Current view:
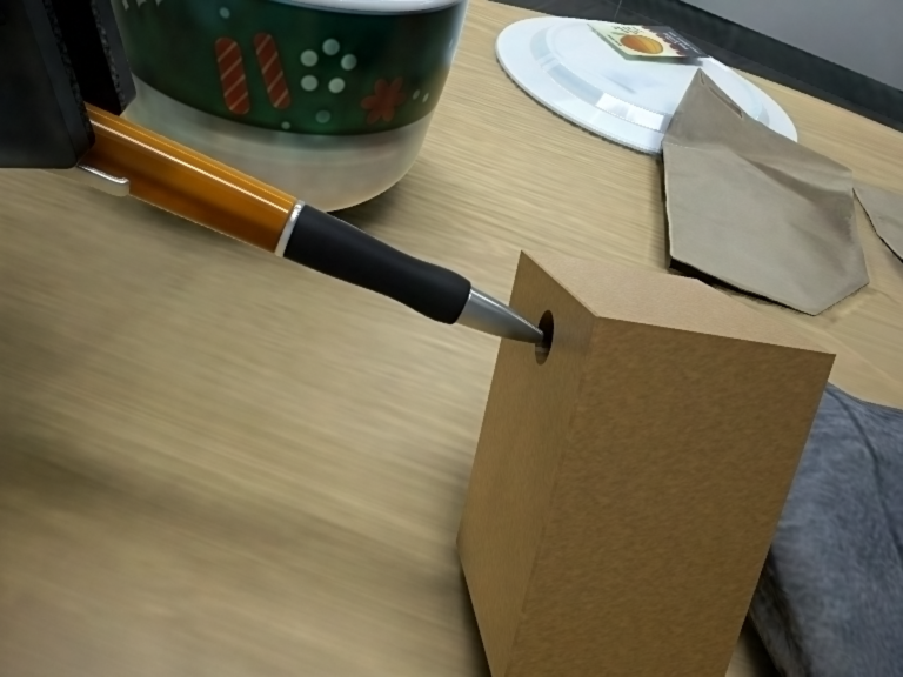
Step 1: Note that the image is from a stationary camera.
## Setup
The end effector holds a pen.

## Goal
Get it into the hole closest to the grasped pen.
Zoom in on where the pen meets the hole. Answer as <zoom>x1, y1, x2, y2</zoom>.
<zoom>350, 180, 580, 410</zoom>
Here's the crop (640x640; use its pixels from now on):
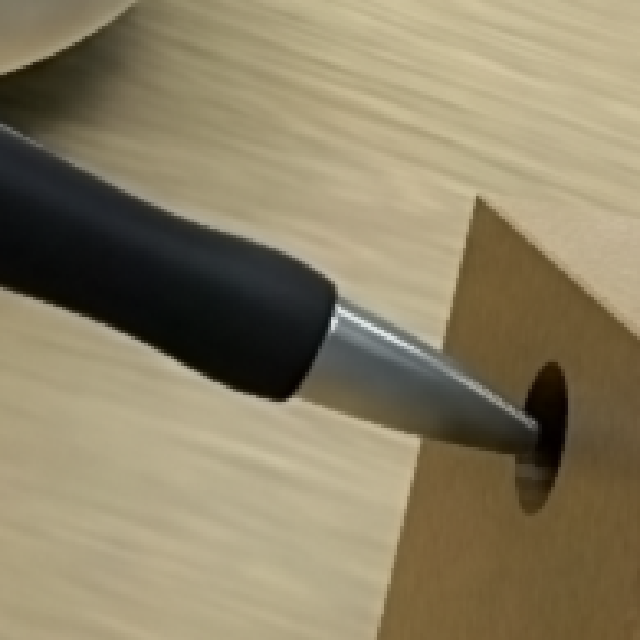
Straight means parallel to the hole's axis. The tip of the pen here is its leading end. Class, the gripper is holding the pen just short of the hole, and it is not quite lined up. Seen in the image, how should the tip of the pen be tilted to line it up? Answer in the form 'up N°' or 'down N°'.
up 14°
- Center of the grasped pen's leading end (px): (533,440)
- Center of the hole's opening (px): (540,438)
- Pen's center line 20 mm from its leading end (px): (277,329)
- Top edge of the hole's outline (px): (552,361)
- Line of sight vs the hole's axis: 73°
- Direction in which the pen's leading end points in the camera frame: [0.90, 0.39, 0.19]
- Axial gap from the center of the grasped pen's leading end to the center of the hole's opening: 0 mm
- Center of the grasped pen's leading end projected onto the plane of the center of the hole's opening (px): (539,441)
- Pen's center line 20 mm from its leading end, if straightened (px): (257,398)
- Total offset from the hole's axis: 0 mm
